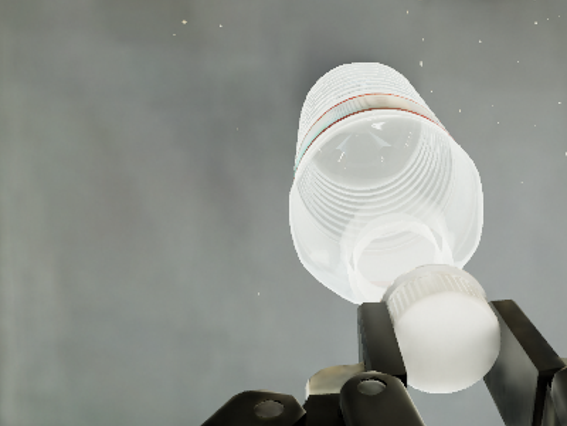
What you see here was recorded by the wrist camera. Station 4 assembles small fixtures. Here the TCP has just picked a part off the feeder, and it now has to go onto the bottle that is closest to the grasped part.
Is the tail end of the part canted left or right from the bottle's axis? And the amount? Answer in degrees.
4° right

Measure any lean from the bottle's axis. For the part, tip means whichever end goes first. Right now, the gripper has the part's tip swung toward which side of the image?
Left

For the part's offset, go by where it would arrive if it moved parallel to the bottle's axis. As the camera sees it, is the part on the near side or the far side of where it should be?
the far side

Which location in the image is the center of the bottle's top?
(399, 272)

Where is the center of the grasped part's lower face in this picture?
(431, 315)

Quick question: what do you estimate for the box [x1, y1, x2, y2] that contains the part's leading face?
[375, 262, 487, 365]

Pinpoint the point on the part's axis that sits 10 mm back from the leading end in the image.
(440, 333)

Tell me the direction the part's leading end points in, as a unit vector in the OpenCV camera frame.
[-0.04, -0.40, 0.91]

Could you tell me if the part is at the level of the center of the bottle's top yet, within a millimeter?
No

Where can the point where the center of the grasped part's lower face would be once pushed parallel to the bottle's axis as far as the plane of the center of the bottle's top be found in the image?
(426, 299)

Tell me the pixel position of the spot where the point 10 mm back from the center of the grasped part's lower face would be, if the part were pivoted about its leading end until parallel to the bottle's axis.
(437, 335)
